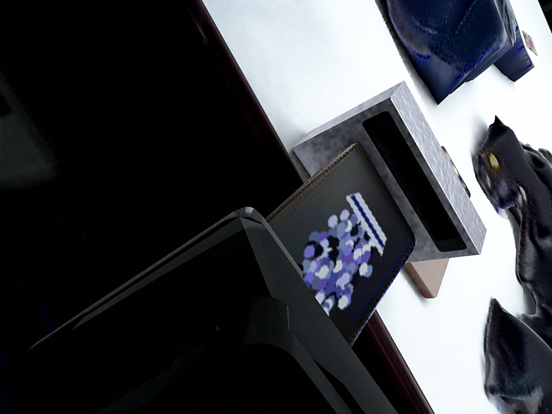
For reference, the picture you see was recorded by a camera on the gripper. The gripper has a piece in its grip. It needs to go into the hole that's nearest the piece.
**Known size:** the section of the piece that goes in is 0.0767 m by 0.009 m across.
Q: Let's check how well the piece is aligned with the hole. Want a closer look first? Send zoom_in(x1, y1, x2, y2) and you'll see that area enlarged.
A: zoom_in(230, 70, 530, 370)
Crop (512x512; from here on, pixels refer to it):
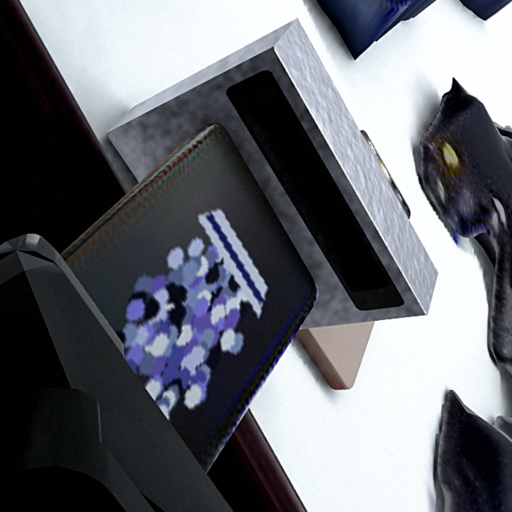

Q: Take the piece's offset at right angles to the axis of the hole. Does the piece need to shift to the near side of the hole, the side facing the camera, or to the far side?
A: near

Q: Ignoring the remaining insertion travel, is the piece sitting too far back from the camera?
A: Yes.

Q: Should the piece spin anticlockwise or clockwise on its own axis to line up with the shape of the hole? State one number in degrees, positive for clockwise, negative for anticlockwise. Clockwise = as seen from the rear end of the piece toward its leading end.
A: 1

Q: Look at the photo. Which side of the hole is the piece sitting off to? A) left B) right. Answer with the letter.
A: A

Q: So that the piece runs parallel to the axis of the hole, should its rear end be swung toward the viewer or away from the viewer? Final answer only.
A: Toward

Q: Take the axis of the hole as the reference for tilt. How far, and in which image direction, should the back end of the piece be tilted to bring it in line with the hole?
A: 6° to the right

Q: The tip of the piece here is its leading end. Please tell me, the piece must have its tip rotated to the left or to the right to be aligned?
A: To the left.

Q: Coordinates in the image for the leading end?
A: (264, 210)

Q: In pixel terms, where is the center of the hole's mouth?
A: (317, 200)

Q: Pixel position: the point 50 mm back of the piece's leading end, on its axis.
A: (193, 295)

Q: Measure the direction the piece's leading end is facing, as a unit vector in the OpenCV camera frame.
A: [0.62, -0.56, 0.56]

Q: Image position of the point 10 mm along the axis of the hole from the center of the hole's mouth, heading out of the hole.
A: (309, 217)

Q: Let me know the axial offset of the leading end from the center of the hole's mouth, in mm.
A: 7 mm

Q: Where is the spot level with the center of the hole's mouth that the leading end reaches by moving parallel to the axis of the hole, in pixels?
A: (270, 199)
